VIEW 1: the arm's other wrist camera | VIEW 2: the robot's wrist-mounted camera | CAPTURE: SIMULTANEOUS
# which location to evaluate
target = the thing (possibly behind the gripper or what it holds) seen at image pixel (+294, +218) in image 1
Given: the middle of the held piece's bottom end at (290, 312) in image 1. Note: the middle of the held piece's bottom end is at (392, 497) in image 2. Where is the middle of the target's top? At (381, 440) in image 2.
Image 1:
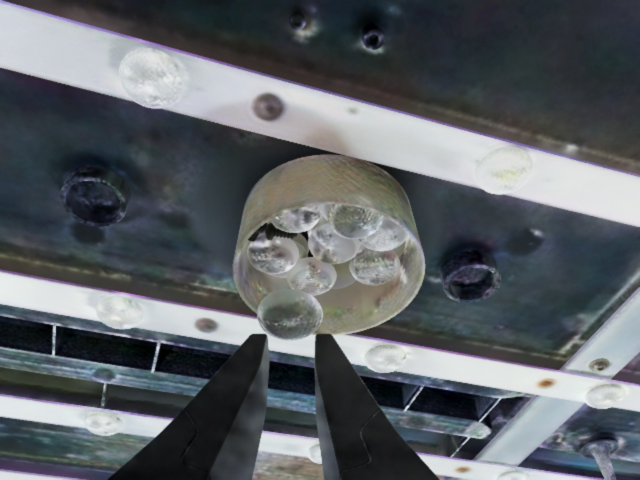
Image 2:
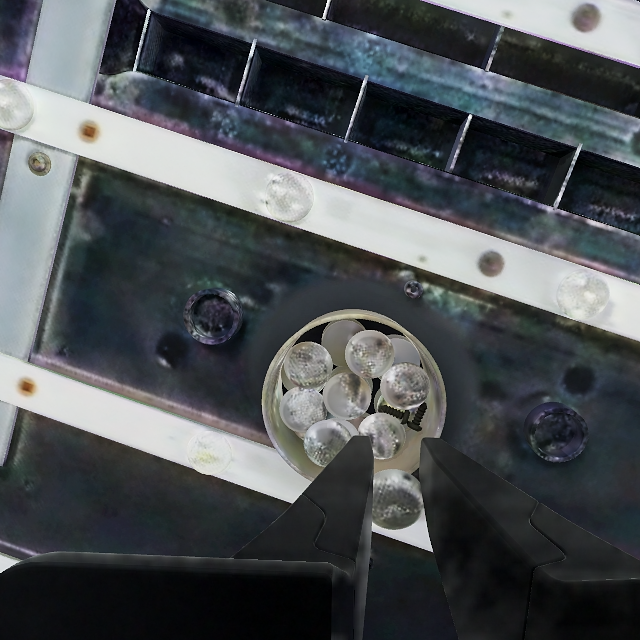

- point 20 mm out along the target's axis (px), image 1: (293, 269)
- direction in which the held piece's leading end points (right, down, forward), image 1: [-0.01, -0.62, 0.79]
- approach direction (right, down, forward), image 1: [-0.02, -0.68, 0.73]
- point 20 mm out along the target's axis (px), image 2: (386, 469)
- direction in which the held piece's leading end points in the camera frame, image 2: [0.07, -0.22, 0.97]
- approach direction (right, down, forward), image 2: [0.07, -0.14, 0.99]
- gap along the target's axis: 35 mm
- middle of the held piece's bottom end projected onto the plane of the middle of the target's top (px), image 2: (383, 440)
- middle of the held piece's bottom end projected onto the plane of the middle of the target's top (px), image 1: (292, 218)
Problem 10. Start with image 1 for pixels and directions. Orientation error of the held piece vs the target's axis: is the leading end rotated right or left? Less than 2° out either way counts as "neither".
neither
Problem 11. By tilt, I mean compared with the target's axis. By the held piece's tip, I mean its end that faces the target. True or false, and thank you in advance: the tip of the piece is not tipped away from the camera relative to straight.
False
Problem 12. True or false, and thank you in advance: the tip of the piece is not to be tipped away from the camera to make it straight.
True
